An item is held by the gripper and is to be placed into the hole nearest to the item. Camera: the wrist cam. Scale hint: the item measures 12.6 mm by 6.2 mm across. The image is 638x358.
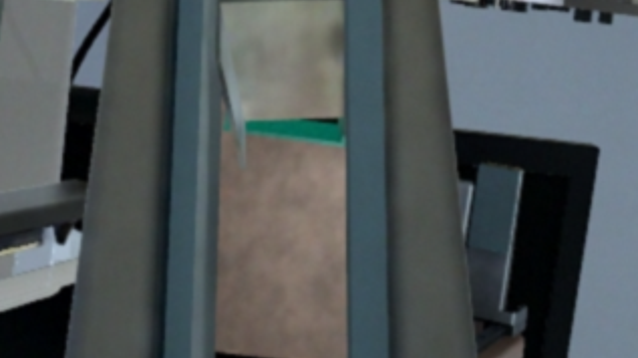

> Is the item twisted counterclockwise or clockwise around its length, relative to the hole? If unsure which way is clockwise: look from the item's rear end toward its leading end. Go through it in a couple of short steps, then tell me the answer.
Across its leading end, its midline runs from (240, 141) to (350, 137)
Matched to the hole, that would run from (240, 132) to (349, 146)
So it's rolled about 10° counterclockwise
Final answer: Counterclockwise
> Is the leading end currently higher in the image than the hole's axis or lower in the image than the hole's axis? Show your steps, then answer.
Leading end at (295, 139), hole at (291, 105)
Gap along the axis ≈ 11.7 mm
Pushed straight in, it lands at (295, 128)
Its miss has a component of 23.0 px toward the bottom of the picture
Scale that way ≈ 8.12 px/mm
Offset = 23.0 / 8.12 = 2.8 mm
Final answer: Lower
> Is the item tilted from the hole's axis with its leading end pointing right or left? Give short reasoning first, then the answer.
Leading end at (295, 139)
30 mm back along its center line: (284, 46)
If it were straight, that would be at (294, 177)
The difference has a component of 9.3 px left
At about 10.64 px/mm, that's 9.3 / 10.64 = 0.9 mm
Its rear end leans asin(0.9 / 30) = 2° that way, so its leading end points right
Final answer: Right
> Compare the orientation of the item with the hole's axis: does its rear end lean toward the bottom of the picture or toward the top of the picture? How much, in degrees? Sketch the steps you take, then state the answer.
Leading end at (295, 139)
30 mm back along its center line: (284, 46)
If it were straight, that would be at (294, 177)
The difference has a component of 128.7 px toward the top of the picture
At about 10.59 px/mm, that's 128.7 / 10.59 = 12.2 mm
Its rear end leans asin(12.2 / 30) = 24° that way, so its leading end points toward the bottom of the picture
Final answer: 24 deg up
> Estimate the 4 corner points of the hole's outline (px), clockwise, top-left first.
(239, 68), (350, 83), (342, 142), (231, 127)
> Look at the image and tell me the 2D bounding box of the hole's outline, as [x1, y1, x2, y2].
[231, 68, 350, 142]
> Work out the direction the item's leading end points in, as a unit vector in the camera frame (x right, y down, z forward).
[-0.02, 0.38, 0.93]
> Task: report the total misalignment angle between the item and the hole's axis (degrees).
24
